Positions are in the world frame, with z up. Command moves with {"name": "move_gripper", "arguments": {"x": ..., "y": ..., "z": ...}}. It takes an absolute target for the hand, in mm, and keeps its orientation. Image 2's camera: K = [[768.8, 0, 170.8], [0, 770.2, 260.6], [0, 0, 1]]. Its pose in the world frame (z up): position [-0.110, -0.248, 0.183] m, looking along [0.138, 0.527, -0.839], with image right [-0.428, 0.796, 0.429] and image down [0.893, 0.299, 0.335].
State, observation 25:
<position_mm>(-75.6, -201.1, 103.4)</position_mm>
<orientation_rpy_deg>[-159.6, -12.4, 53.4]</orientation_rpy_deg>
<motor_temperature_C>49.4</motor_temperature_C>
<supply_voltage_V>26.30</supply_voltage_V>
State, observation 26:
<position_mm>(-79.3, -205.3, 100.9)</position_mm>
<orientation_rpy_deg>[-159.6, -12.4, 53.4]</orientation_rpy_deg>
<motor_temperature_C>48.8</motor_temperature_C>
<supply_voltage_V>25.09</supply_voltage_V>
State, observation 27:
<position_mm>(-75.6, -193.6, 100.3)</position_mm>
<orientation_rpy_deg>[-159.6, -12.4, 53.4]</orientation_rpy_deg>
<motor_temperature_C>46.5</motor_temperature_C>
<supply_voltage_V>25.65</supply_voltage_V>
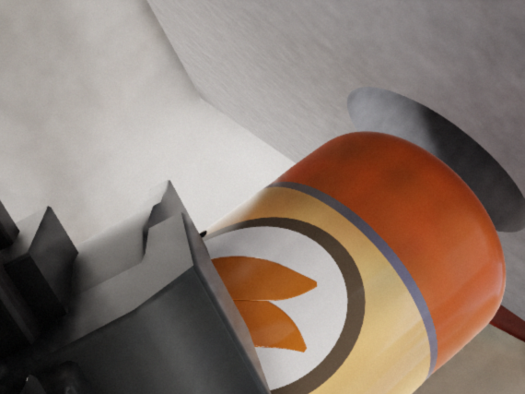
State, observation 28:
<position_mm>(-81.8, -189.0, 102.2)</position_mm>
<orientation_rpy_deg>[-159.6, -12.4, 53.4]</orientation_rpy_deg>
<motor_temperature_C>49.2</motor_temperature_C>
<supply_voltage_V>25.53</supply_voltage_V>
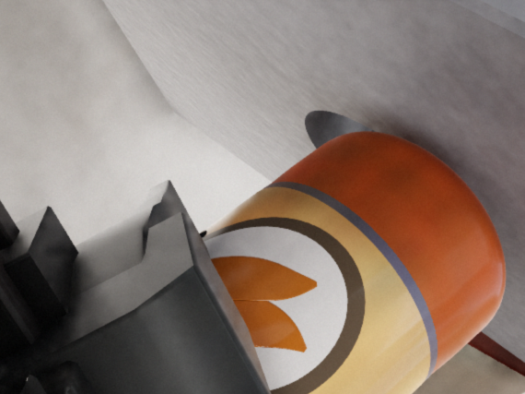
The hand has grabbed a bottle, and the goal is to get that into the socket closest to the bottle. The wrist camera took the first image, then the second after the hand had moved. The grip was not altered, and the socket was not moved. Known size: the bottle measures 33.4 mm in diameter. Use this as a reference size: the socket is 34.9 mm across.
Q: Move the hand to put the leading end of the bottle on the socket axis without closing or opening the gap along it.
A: {"name": "move_gripper", "arguments": {"x": -80.3, "y": -184.5, "z": 87.3}}
